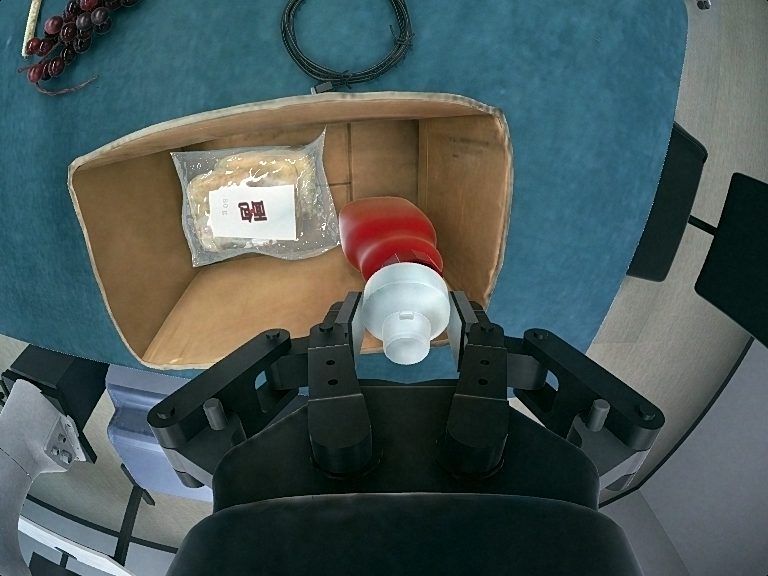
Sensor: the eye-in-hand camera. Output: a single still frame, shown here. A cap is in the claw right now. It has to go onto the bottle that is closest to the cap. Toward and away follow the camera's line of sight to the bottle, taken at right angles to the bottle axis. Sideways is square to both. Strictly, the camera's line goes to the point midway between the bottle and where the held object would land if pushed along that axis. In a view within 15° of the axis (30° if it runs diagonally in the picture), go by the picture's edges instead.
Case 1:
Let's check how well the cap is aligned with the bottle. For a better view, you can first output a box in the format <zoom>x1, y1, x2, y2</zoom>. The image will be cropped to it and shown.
<zoom>290, 200, 500, 410</zoom>
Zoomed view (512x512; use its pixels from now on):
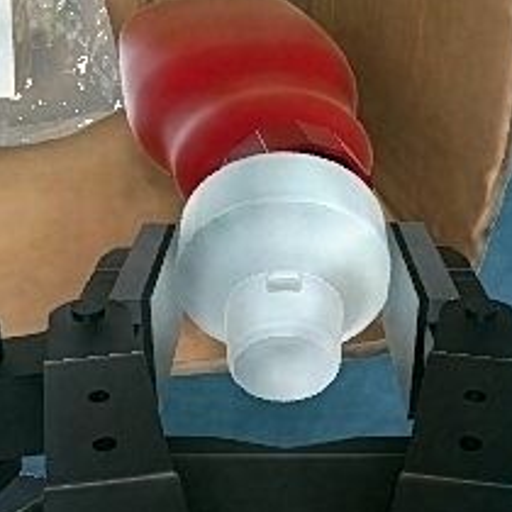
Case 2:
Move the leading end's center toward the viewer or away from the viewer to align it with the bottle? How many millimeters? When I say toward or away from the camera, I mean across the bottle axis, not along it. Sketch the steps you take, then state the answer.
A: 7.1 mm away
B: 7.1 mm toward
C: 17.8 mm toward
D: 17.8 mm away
Leading end at [282, 235], bottle at [300, 216]
Gap along the axis ≈ 15.3 mm
Pushed straight on, it lands at [267, 200]
Its miss has a component of 27.7 px toward the viewer
Scale that way ≈ 3.89 px/mm
Offset = 27.7 / 3.89 = 7.1 mm
So: A
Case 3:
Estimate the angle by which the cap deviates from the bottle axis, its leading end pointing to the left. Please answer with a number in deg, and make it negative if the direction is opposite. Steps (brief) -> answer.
Leading end at [282, 235]
30 mm back along its center line: [283, 346]
If it were straight, that would be at [319, 320]
The difference has a component of 43.8 px to the left
At about 5.76 px/mm, that's 43.8 / 5.76 = 7.6 mm
Its tail end leans asin(7.6 / 30) = 15° that way, so its leading end points to the right
So: -15
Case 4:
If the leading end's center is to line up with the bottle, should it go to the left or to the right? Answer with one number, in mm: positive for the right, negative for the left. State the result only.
5.1
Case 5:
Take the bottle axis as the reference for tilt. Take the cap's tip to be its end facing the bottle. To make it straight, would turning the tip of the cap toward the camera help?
No
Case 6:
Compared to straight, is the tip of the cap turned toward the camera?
Yes
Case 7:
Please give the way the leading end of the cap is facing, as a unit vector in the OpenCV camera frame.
[0.04, -0.63, 0.78]
